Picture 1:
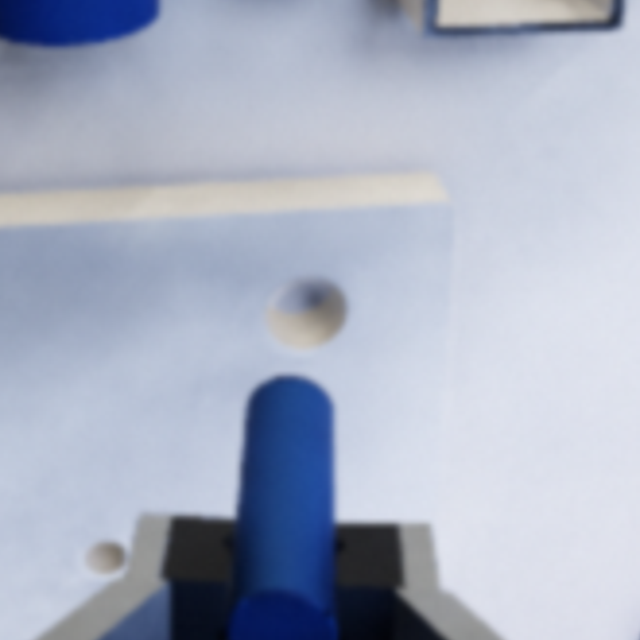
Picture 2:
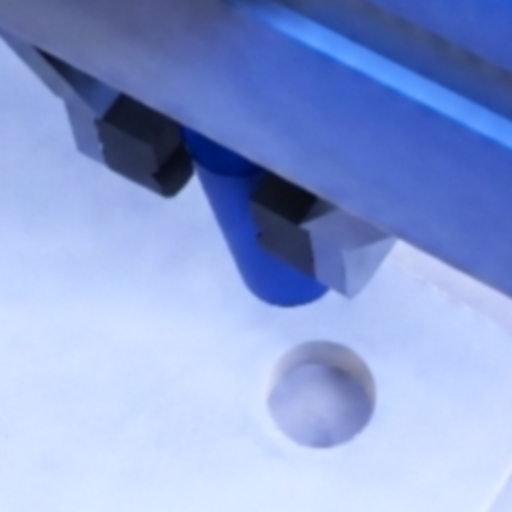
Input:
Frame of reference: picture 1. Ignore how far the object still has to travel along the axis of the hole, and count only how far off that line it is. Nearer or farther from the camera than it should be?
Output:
nearer
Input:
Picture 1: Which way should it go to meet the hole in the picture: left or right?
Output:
Right
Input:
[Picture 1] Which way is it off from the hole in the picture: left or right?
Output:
Left
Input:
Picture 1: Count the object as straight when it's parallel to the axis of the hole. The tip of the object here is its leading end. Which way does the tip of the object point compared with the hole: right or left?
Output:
Right
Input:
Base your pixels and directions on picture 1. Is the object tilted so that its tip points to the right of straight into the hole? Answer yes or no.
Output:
yes
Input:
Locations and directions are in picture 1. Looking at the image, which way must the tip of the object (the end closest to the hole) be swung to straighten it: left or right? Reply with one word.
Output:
left
